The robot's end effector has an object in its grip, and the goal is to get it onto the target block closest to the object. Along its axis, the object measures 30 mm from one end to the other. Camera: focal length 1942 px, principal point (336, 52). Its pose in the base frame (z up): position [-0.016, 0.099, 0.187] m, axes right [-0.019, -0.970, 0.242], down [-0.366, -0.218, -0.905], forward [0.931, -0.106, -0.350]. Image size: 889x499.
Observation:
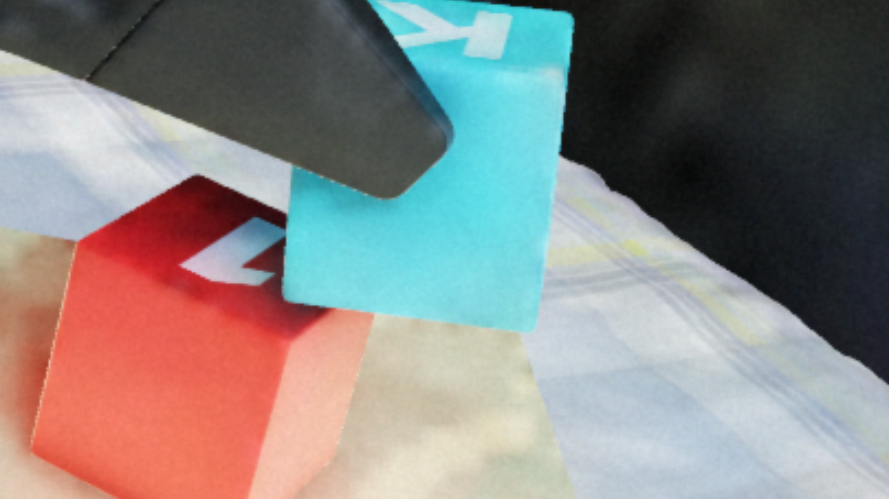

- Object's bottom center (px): (421, 271)
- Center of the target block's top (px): (239, 249)
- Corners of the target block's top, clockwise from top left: (72, 239), (195, 168), (394, 258), (290, 342)
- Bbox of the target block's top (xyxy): [72, 168, 394, 342]
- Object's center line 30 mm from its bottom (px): (443, 32)
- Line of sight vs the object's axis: 67.1 deg
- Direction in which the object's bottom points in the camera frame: [-0.07, 0.95, 0.29]
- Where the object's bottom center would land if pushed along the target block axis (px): (412, 300)
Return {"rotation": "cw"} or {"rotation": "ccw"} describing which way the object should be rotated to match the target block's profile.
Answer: {"rotation": "cw"}
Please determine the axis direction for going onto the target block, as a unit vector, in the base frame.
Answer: [0.00, 0.00, -1.00]
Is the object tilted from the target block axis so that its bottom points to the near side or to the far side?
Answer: Near side
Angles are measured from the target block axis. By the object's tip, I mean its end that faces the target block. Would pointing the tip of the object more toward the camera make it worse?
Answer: Yes
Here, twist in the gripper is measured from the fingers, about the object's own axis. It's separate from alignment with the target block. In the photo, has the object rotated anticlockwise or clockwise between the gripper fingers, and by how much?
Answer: It has rotated 10.4° anticlockwise between the fingers.
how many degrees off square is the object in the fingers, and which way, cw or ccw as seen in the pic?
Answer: 10.4° ccw
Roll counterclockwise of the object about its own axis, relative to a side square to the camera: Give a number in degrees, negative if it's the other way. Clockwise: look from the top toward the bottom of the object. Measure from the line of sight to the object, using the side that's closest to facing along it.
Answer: -4.7
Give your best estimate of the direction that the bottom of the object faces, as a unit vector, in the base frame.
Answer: [-0.08, -0.17, -0.98]
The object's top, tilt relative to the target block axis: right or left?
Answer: Left
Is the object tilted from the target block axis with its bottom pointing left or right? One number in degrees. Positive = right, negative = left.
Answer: 10.3
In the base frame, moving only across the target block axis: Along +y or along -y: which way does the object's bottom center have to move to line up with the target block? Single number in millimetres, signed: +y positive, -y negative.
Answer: 21.7
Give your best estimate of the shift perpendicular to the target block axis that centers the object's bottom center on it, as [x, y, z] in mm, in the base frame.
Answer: [3.7, 21.7, 0.0]
